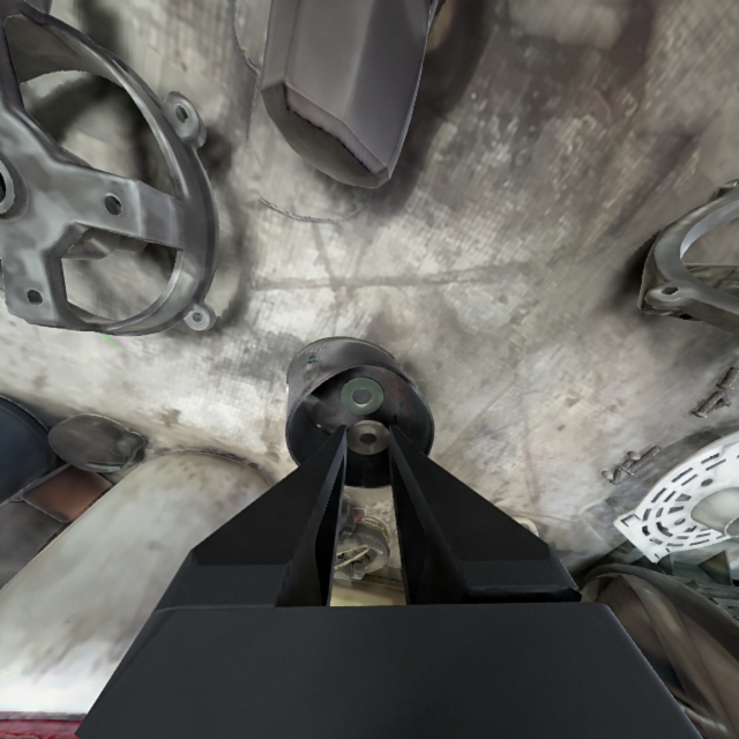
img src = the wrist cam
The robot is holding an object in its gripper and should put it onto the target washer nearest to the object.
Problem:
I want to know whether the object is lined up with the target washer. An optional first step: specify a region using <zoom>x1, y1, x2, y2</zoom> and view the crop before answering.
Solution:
<zoom>290, 350, 420, 480</zoom>
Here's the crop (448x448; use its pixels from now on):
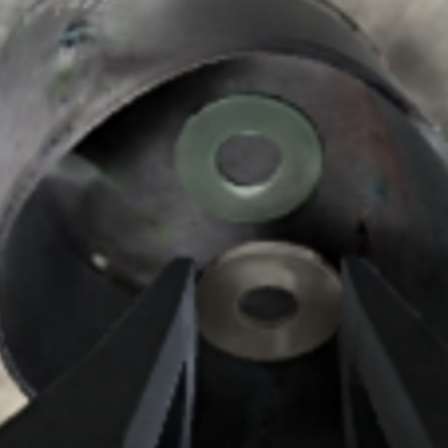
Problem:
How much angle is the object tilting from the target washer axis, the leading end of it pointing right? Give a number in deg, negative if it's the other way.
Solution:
1
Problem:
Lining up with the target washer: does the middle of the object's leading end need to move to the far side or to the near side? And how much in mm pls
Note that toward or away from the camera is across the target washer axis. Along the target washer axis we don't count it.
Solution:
near side, 10 mm
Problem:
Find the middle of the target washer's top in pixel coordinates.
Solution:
x=250, y=161
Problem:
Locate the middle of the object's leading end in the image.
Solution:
x=267, y=298
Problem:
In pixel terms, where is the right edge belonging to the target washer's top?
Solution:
x=325, y=159
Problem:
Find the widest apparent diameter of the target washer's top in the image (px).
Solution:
151 px
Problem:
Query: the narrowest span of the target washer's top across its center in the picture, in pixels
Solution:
128 px
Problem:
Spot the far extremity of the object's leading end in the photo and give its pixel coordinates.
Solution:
x=268, y=350
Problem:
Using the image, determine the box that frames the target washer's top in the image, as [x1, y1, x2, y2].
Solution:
[174, 95, 325, 223]
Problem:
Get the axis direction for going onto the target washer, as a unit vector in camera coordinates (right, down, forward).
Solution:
[-0.03, -0.42, 0.90]
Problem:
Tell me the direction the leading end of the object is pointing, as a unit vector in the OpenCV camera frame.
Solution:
[-0.02, -0.51, 0.86]
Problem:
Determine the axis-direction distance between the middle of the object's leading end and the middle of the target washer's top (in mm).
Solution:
23 mm
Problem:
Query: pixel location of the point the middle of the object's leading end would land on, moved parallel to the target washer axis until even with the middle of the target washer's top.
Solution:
x=264, y=206
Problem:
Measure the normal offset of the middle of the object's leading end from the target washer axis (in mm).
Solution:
10 mm
